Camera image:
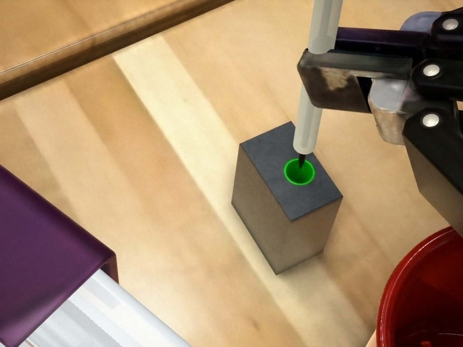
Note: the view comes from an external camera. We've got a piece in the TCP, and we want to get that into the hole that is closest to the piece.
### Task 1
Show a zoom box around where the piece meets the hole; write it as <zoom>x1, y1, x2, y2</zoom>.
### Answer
<zoom>250, 110, 350, 210</zoom>
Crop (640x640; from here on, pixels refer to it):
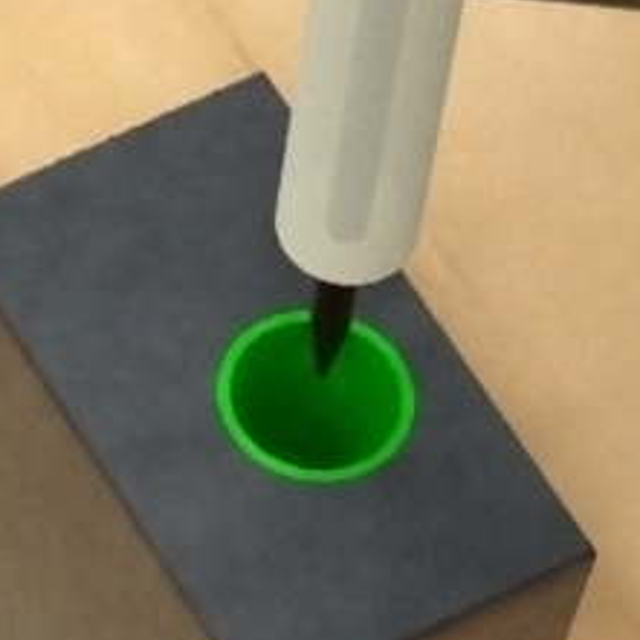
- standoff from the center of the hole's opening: 2.3 mm
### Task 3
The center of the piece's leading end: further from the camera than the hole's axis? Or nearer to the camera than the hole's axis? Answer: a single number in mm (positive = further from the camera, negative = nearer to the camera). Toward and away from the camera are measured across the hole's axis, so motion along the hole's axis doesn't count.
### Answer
0.3
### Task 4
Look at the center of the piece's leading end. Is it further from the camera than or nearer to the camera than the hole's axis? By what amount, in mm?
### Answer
further, 0.3 mm
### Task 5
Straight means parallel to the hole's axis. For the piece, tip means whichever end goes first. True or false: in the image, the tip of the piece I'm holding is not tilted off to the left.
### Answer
True
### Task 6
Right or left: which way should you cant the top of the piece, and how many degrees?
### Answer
Right, 3 degrees
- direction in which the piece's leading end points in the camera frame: [-0.02, 0.52, 0.85]
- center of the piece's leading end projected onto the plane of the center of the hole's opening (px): [317, 390]
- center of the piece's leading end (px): [322, 371]
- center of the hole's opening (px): [315, 395]
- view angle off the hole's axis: 31 degrees
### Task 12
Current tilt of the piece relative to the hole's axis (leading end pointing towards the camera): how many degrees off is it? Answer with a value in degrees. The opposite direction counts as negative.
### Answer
1
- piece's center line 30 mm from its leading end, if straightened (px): [394, 97]
